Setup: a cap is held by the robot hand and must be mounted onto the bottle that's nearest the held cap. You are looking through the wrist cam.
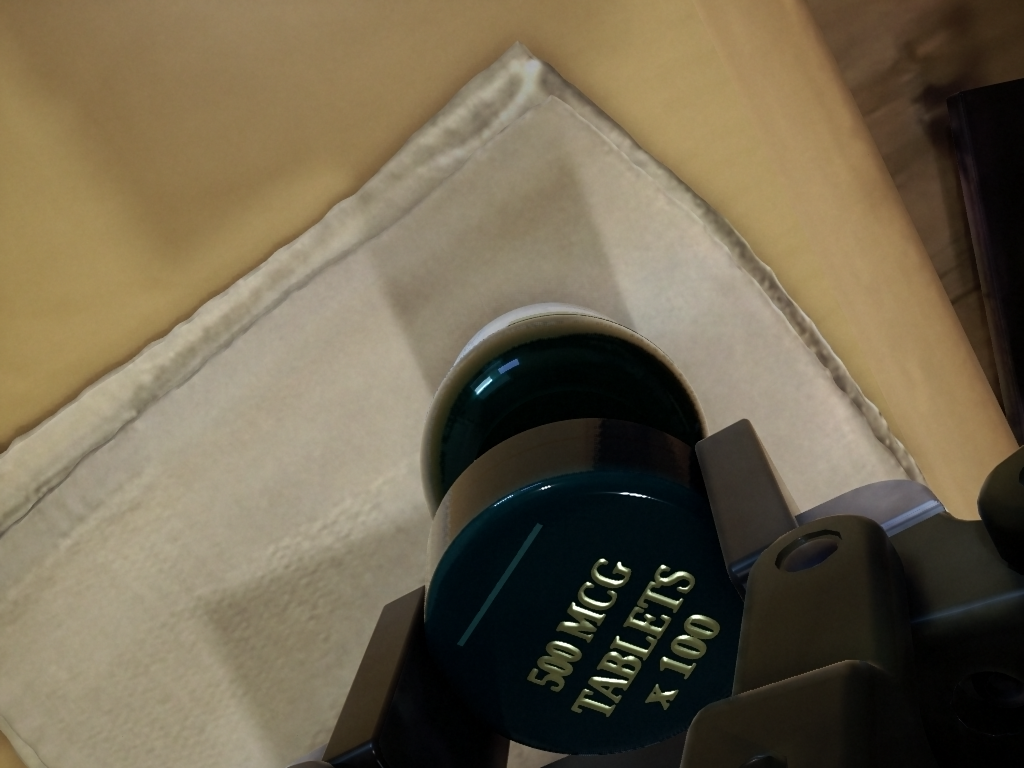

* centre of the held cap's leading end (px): [585, 558]
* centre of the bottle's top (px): [573, 493]
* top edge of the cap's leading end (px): [592, 415]
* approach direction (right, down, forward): [0.01, -0.10, 1.00]
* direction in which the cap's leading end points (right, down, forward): [-0.03, -0.41, 0.91]
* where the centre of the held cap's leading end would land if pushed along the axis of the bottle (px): [576, 517]
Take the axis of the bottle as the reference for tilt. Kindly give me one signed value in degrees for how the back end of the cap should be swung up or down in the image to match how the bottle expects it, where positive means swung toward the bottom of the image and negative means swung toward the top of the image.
-19°
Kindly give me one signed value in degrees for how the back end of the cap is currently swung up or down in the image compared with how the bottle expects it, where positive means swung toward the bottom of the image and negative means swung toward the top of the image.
+19°
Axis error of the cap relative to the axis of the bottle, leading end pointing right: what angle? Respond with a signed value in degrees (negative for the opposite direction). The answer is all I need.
-2
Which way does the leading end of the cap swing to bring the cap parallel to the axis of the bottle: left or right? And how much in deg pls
right, 2 degrees
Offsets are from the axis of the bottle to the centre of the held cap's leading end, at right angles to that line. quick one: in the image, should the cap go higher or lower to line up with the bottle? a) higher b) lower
a
